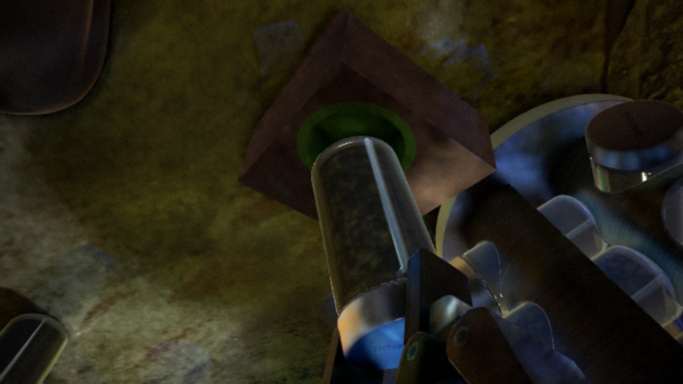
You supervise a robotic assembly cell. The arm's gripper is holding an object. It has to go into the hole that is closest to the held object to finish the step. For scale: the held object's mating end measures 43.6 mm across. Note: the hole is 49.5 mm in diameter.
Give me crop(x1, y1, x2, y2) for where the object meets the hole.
crop(230, 54, 560, 384)
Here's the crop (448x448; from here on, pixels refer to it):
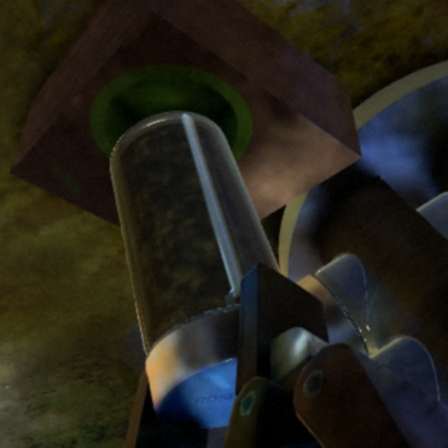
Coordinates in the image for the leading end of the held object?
(167, 154)
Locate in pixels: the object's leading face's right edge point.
(222, 149)
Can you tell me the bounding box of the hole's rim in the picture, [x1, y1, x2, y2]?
[103, 76, 238, 174]
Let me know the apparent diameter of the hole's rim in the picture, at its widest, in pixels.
135
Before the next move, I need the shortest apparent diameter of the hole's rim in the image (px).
97
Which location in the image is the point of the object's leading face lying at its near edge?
(170, 109)
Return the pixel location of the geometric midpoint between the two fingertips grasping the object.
(229, 334)
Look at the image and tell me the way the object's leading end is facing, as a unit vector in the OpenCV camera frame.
[-0.18, -0.72, 0.67]
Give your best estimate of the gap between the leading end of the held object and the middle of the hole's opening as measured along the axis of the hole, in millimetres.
7
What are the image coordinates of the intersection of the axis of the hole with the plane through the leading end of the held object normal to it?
(169, 143)
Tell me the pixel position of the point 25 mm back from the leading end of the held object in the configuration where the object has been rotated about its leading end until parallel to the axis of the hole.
(162, 208)
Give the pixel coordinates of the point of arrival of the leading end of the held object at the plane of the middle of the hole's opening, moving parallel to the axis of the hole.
(168, 140)
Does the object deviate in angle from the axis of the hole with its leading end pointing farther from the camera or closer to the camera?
farther
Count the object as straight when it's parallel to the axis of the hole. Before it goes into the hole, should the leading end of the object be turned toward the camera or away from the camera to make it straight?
toward
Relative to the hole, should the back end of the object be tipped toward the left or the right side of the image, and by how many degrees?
Toward the left side, 15 degrees
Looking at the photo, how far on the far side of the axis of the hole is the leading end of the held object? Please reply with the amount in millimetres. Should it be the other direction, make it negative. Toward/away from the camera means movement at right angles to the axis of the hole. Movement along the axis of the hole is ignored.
6
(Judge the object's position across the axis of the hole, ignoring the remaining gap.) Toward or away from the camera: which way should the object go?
Toward the camera
